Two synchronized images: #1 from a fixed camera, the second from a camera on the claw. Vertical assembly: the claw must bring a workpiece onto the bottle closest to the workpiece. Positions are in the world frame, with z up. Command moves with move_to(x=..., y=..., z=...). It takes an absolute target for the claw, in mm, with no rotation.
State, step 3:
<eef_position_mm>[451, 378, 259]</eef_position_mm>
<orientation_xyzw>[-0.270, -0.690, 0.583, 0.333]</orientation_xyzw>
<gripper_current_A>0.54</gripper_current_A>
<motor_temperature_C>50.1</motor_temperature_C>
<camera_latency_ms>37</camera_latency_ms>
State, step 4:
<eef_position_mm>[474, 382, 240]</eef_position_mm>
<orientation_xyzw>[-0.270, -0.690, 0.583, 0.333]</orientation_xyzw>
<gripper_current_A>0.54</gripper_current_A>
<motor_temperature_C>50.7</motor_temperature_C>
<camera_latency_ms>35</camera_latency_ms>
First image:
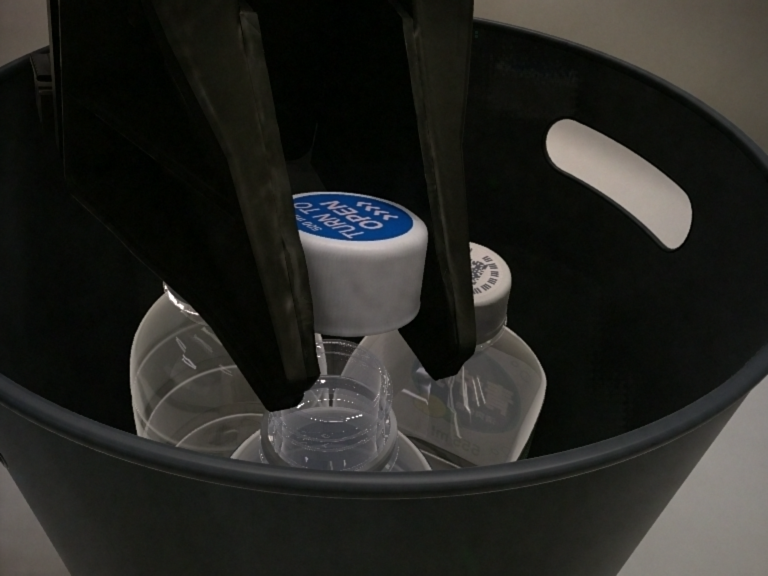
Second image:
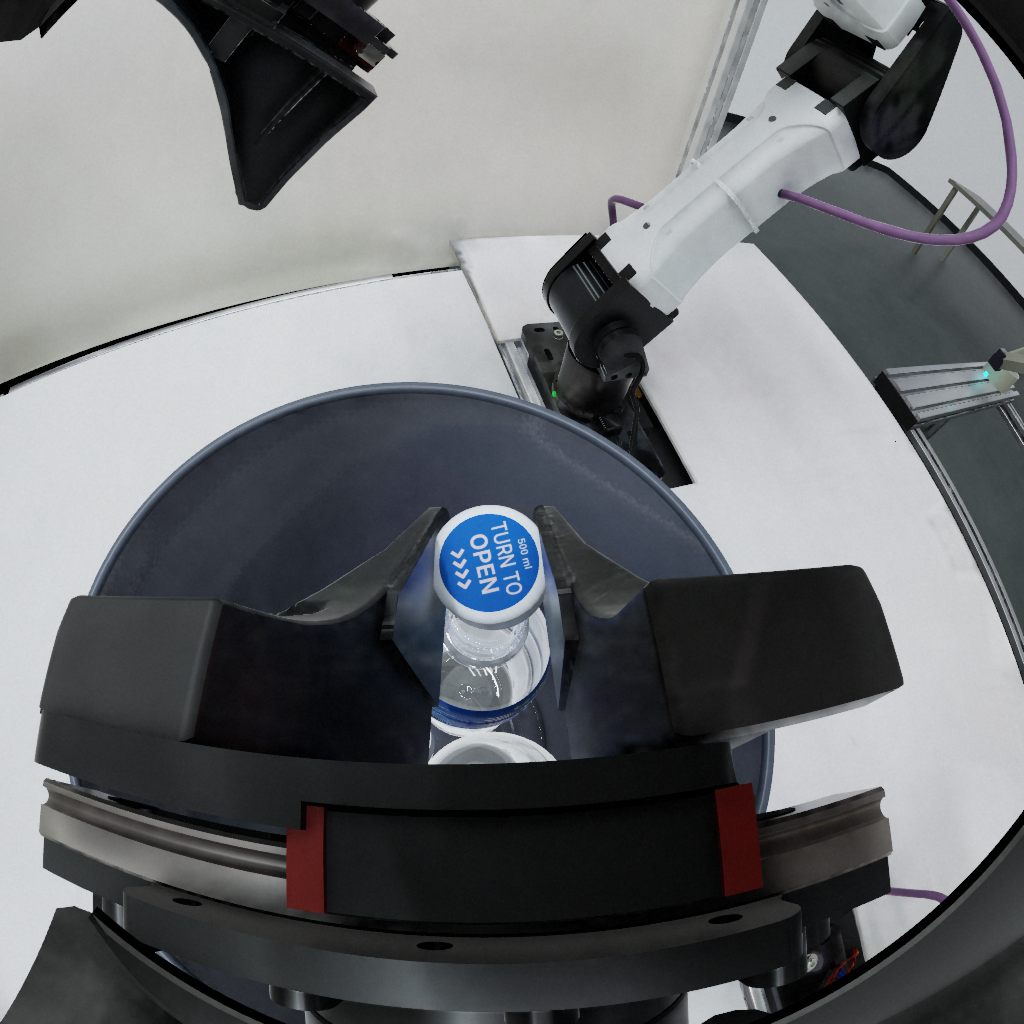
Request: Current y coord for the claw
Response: 382
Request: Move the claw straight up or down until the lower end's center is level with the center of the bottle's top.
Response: move_to(x=474, y=382, z=216)
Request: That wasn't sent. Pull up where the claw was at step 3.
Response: [451, 378, 259]
